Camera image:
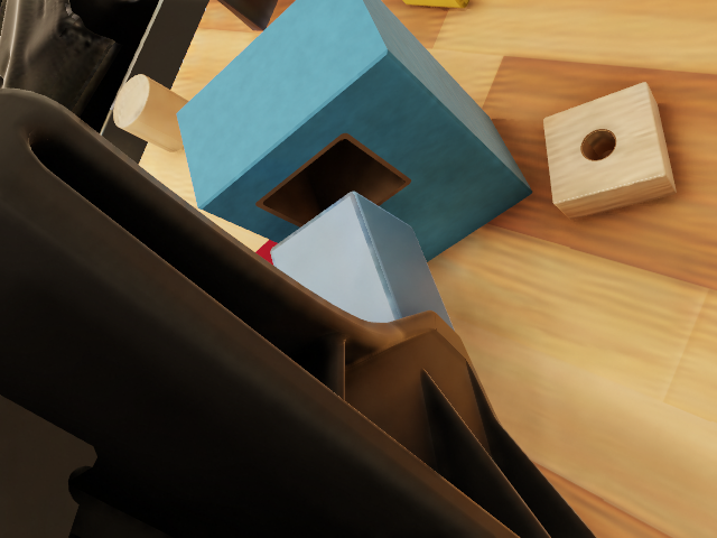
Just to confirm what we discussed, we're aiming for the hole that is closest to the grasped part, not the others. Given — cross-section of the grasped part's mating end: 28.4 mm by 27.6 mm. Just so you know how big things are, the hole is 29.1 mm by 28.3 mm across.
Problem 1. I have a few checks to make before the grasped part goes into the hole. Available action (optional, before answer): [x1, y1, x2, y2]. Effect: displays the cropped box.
[190, 70, 450, 330]
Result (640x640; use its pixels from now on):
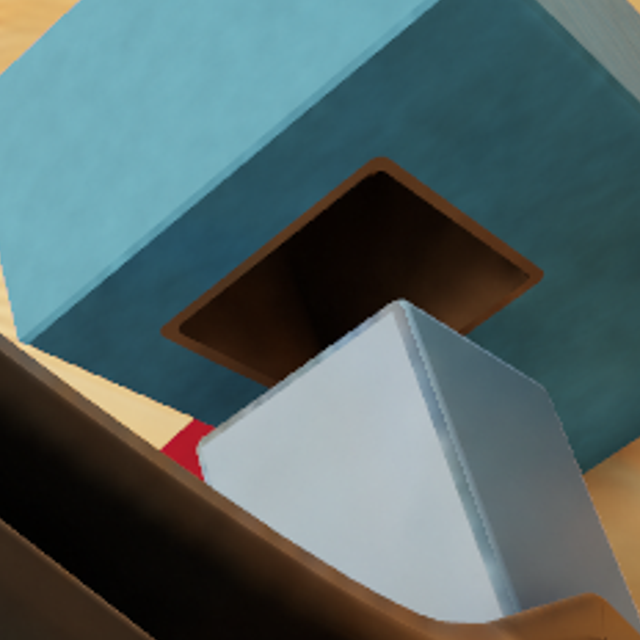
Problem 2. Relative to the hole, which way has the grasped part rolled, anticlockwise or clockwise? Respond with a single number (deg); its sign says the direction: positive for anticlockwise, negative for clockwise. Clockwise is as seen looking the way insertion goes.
0
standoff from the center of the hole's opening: 12.5 mm
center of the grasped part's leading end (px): (374, 410)
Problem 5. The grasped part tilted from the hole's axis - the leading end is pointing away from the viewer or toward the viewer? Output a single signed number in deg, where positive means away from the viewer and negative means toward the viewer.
-1
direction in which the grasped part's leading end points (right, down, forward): [-0.28, -0.82, 0.49]
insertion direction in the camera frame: [-0.30, -0.81, 0.50]
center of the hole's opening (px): (359, 302)
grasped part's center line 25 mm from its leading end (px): (443, 616)
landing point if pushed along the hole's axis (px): (341, 320)
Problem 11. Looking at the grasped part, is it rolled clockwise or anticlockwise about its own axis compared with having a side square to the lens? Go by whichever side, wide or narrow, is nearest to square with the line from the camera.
anticlockwise
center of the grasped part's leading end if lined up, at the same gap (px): (393, 393)
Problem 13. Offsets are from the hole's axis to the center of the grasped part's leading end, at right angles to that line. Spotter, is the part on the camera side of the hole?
No
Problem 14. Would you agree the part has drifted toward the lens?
No
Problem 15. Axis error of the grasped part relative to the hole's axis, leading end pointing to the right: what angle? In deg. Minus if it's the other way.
+1
